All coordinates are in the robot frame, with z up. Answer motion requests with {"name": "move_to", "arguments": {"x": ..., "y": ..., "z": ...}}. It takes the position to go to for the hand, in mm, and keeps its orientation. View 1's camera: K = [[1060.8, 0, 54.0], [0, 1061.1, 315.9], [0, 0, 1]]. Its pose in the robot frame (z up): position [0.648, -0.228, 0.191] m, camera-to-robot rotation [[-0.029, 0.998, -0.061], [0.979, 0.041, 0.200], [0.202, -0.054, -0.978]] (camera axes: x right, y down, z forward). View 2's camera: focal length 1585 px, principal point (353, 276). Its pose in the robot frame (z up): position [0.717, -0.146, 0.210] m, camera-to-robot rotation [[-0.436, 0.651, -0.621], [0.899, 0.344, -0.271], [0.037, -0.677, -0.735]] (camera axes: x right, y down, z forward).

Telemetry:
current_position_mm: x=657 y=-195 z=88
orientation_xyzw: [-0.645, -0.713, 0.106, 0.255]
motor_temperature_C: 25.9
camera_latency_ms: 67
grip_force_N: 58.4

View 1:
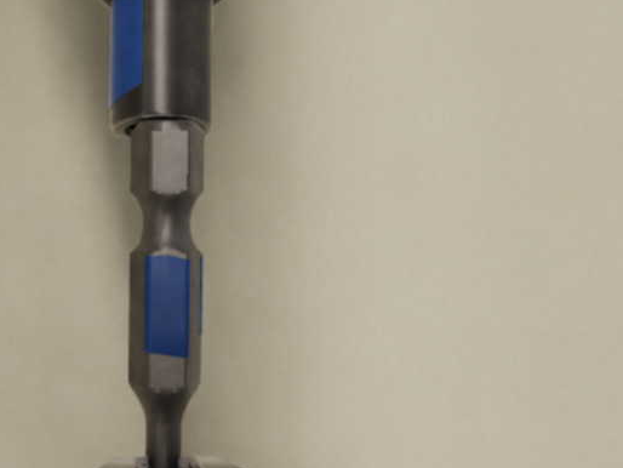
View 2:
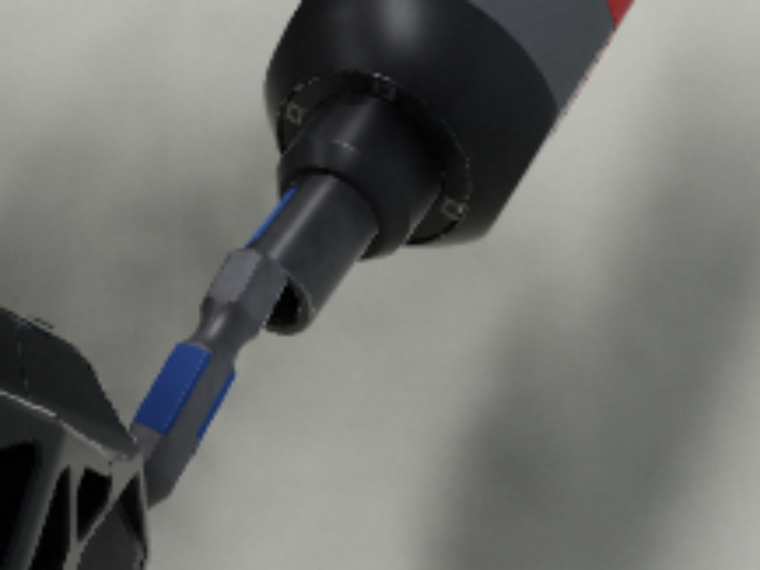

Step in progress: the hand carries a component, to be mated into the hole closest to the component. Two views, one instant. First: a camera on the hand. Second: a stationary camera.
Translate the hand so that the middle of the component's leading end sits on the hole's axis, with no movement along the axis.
{"name": "move_to", "arguments": {"x": 657, "y": -194, "z": 83}}
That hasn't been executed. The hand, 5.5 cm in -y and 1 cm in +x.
{"name": "move_to", "arguments": {"x": 667, "y": -250, "z": 88}}
